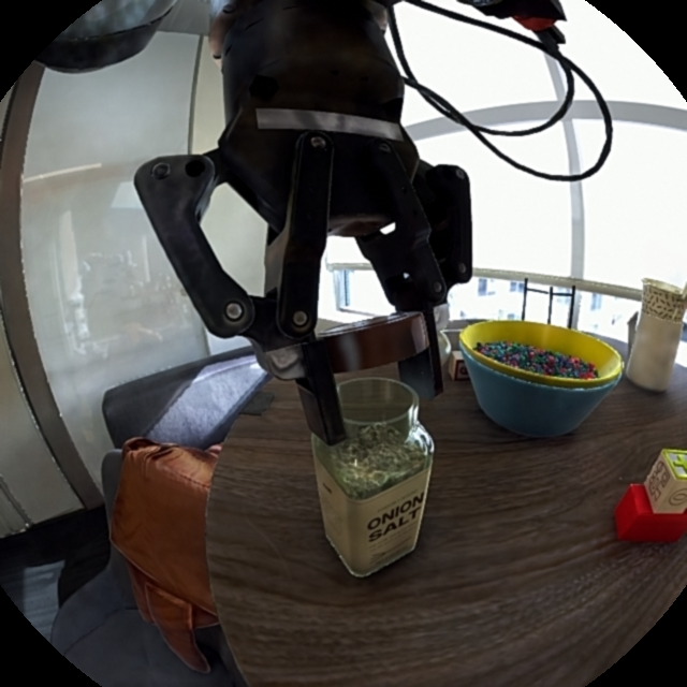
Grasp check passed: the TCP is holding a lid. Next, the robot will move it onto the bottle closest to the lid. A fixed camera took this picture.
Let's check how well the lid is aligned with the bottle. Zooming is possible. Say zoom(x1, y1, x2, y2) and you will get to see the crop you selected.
zoom(260, 290, 450, 480)
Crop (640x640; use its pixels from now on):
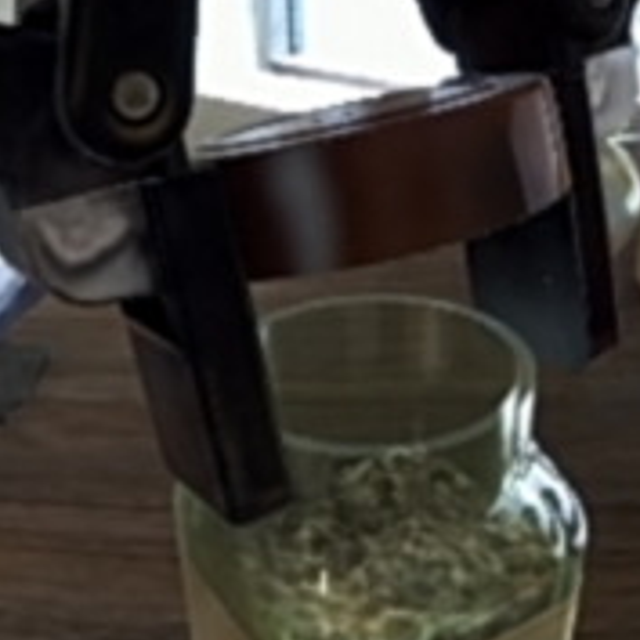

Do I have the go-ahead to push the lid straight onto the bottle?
No. Swing the lid's upper end 11 degrees right and 10 degrees closer to the camera, pivoting on its bottom. Then push it straight on.
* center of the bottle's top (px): (373, 363)
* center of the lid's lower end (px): (368, 220)
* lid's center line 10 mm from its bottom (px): (349, 133)
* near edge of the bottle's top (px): (374, 457)
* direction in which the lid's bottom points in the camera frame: [0.22, 0.97, 0.12]
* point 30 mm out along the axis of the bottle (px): (369, 117)
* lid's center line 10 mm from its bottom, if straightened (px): (367, 134)
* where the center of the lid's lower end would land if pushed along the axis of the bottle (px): (371, 361)
